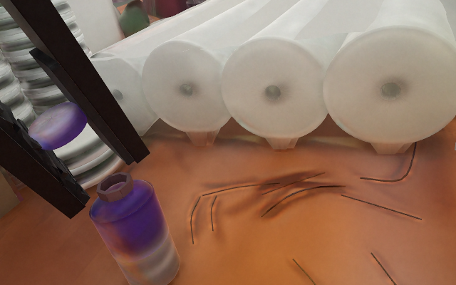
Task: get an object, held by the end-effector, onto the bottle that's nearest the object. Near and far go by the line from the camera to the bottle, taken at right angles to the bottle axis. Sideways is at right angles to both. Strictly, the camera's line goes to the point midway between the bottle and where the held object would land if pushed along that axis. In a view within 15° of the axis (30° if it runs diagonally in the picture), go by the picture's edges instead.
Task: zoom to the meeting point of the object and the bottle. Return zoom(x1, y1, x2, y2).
zoom(20, 70, 150, 200)
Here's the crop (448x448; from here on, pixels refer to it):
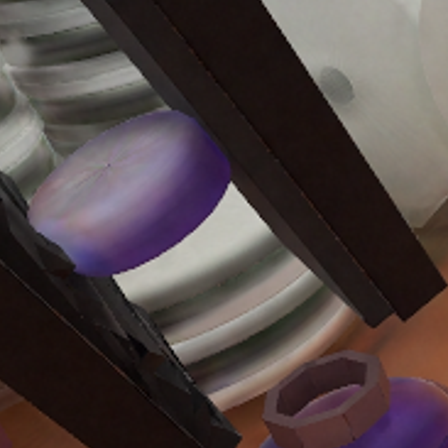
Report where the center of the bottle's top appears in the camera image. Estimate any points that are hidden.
(322, 387)
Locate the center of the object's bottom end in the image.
(155, 216)
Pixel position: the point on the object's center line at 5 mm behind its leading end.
(122, 181)
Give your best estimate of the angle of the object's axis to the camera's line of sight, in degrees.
62
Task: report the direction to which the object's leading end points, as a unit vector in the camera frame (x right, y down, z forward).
[0.30, 0.67, 0.68]
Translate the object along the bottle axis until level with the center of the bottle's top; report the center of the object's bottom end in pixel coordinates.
(251, 400)
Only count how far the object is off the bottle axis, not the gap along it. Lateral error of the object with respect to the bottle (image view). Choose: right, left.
Left
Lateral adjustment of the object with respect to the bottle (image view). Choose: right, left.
Right
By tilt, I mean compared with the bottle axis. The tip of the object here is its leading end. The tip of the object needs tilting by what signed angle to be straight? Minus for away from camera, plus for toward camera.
+9°
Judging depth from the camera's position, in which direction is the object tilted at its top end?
Toward the camera's position
